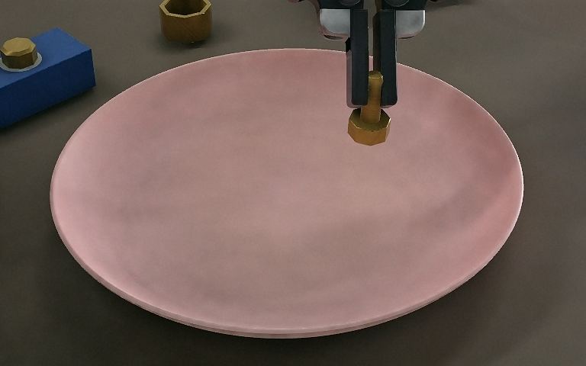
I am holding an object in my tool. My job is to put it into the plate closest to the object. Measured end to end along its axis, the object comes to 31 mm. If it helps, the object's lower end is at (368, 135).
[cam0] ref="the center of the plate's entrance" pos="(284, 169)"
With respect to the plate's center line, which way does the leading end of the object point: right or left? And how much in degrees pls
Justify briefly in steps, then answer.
Leading end at (368, 135)
30 mm back along its center line: (374, 76)
If it were straight, that would be at (369, 73)
The difference has a component of 4.6 px right
At about 2.53 px/mm, that's 4.6 / 2.53 = 1.8 mm
Its top leans asin(1.8 / 30) = 3° that way, so its leading end points left
Answer: Left, 3°
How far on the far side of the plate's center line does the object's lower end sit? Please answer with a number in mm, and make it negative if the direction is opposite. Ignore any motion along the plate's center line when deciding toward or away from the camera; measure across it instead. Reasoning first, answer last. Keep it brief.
Leading end at (368, 135), plate at (284, 169)
Gap along the axis ≈ 18.2 mm
Pushed straight in, it lands at (367, 171)
Its miss has a component of 1.3 px towards the camera
Scale that way ≈ 1.41 px/mm
Offset = 1.3 / 1.41 = 0.9 mm
Answer: -0.9
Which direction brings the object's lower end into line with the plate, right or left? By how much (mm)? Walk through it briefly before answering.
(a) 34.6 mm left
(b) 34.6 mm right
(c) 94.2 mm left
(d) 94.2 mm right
Leading end at (368, 135), plate at (284, 169)
Gap along the axis ≈ 18.2 mm
Pushed straight in, it lands at (367, 171)
Its miss has a component of 82.4 px right
Scale that way ≈ 2.38 px/mm
Offset = 82.4 / 2.38 = 34.6 mm
Answer: a
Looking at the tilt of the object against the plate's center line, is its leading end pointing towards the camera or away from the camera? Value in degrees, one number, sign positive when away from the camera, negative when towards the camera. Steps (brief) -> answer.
Leading end at (368, 135)
30 mm back along its center line: (374, 76)
If it were straight, that would be at (369, 73)
The difference has a component of 2.7 px towards the camera
At about 1.34 px/mm, that's 2.7 / 1.34 = 2.0 mm
Its top leans asin(2.0 / 30) = 4° that way, so its leading end points away from the camera
Answer: 4
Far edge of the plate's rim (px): (290, 52)
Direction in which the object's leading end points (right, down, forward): [-0.05, 0.76, 0.65]
